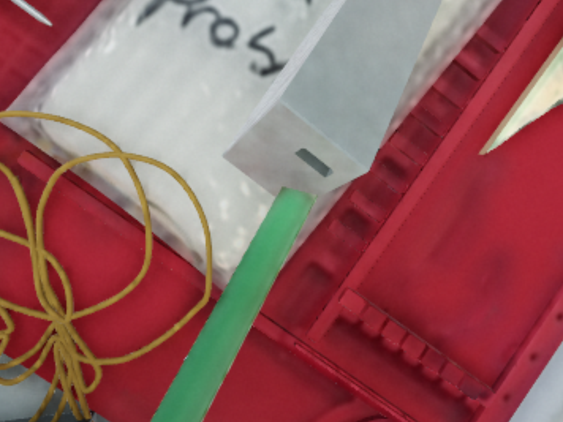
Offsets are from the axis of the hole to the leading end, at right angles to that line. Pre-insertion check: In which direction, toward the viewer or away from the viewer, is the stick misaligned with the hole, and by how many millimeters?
Away from the viewer, 6.0 mm
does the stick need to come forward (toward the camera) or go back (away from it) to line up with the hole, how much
forward, 6.0 mm
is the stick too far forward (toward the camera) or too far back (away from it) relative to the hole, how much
too far back, 6.0 mm
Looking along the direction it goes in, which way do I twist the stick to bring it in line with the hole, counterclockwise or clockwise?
Twist it 24° clockwise.
